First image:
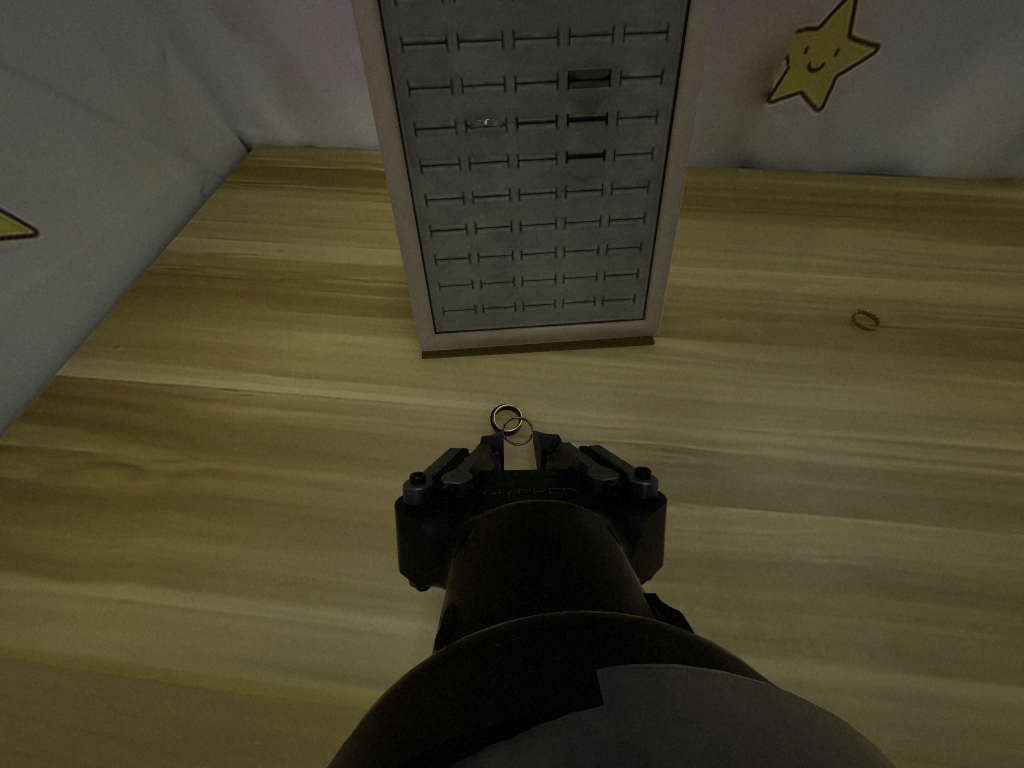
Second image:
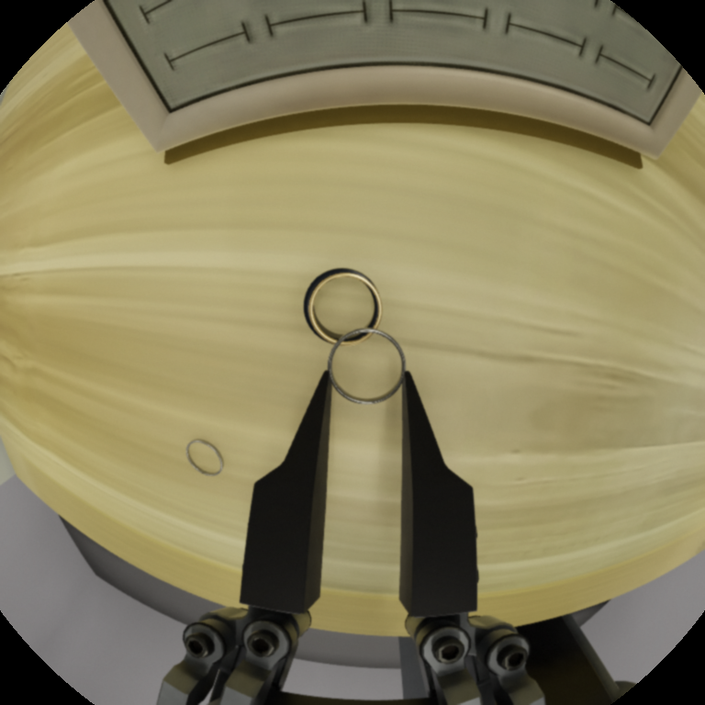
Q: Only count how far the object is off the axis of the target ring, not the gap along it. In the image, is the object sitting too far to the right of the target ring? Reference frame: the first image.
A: Yes
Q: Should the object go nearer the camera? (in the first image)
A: No
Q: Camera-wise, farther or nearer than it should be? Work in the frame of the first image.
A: Nearer
